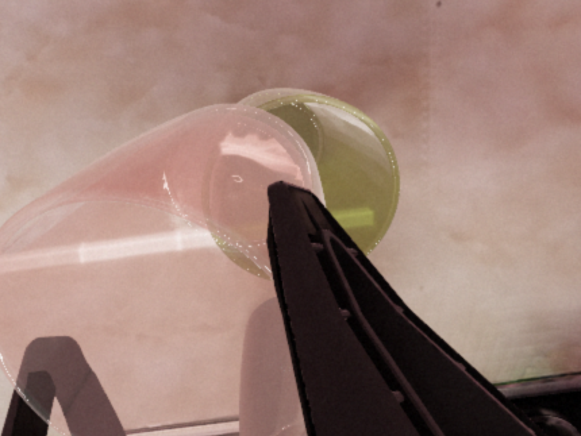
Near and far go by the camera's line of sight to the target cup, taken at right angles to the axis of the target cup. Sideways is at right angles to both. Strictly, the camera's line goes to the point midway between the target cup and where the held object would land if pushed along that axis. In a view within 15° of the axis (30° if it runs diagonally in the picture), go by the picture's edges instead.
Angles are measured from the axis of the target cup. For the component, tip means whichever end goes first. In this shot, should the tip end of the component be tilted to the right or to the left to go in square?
It should be tilted to the left.
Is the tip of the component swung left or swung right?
It's swung right.
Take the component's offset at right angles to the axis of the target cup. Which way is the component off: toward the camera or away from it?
Toward the camera, 22.4 mm.
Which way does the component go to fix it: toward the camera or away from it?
Away from the camera, 22.4 mm.
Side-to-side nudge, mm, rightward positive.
21.1 mm
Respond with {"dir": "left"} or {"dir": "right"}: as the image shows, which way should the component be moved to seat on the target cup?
{"dir": "right"}
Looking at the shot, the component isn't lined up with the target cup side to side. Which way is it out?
Left
